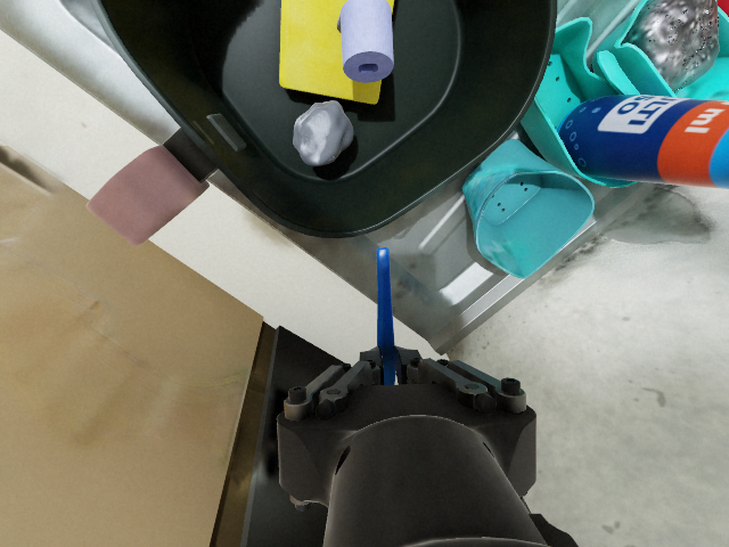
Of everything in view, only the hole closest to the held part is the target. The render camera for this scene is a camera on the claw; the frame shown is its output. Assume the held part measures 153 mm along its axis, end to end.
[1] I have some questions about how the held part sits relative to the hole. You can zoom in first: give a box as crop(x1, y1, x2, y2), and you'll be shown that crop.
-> crop(240, 10, 590, 360)
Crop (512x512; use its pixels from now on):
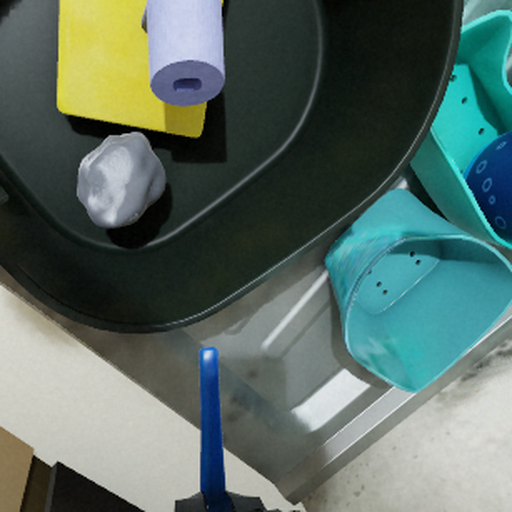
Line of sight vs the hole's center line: 58.6 deg
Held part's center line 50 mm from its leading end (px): (212, 449)
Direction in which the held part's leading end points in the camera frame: [-0.05, -0.99, -0.12]

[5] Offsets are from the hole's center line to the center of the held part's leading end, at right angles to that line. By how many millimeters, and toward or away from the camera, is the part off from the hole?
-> 4 mm away from the camera.

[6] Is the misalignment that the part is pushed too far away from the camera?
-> Yes
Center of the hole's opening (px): (187, 85)
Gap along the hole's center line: 120 mm
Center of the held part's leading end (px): (208, 347)

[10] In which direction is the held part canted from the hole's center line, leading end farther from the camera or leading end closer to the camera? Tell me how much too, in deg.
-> Closer, 5.0 deg
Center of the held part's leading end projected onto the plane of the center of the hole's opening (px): (196, 89)
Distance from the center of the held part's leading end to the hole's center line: 6 mm
